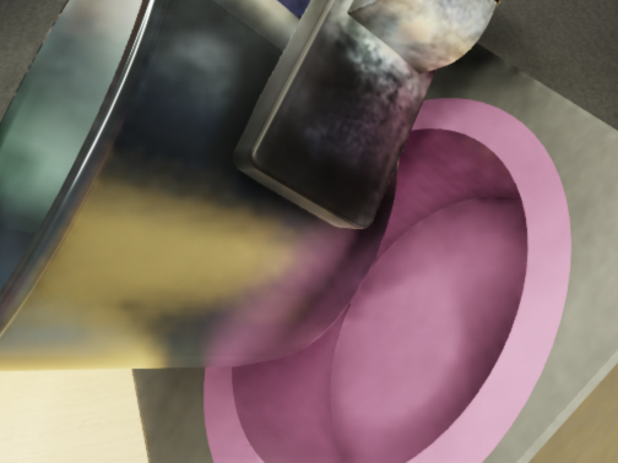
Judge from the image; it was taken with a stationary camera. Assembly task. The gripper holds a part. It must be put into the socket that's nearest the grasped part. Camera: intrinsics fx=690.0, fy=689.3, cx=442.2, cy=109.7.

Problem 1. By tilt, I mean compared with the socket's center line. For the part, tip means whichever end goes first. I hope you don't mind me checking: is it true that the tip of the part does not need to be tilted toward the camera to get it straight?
Yes

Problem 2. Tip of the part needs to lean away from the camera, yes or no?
Yes

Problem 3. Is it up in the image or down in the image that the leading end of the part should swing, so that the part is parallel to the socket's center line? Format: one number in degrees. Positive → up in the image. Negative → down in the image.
-12

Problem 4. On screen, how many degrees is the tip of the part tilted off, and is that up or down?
12°, up

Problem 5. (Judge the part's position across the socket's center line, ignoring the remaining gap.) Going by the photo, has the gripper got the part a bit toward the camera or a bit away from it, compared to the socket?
A bit away from the camera, 13.8 mm.

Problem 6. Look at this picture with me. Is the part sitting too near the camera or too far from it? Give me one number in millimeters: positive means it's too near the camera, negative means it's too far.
-13.8 mm
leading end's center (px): (311, 214)
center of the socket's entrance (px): (365, 283)
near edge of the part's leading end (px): (380, 260)
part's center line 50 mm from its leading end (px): (55, 120)
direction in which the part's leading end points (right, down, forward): [0.71, 0.39, 0.58]
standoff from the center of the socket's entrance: 10.4 mm
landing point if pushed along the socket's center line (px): (343, 236)
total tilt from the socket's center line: 13°
